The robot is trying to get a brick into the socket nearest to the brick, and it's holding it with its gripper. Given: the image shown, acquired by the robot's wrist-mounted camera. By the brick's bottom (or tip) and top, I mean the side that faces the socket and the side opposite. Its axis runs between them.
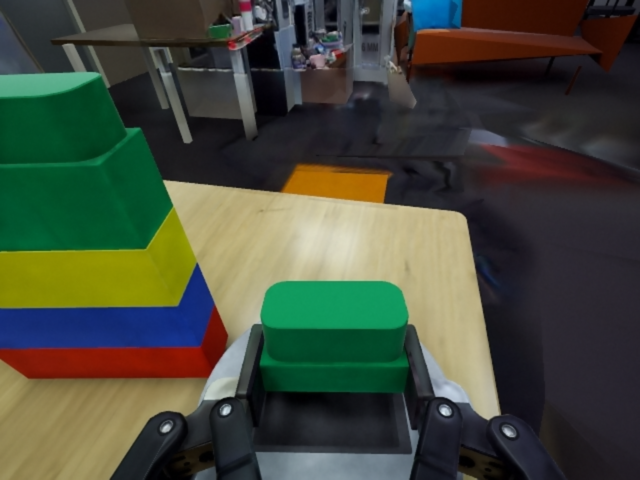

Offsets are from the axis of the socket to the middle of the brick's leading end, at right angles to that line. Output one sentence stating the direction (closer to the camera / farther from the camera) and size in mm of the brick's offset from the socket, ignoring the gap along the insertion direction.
The brick is 14.2 mm farther from the camera.
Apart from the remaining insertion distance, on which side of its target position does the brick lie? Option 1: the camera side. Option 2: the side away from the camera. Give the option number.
2
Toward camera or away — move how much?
14.2 mm toward the camera.
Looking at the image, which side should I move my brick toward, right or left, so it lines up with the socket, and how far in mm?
Left, 4.5 mm
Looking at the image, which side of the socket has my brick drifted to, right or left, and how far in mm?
Right, 4.5 mm
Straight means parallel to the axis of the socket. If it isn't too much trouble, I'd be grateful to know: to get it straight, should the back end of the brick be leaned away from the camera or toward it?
Toward
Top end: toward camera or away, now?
away
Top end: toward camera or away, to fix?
toward
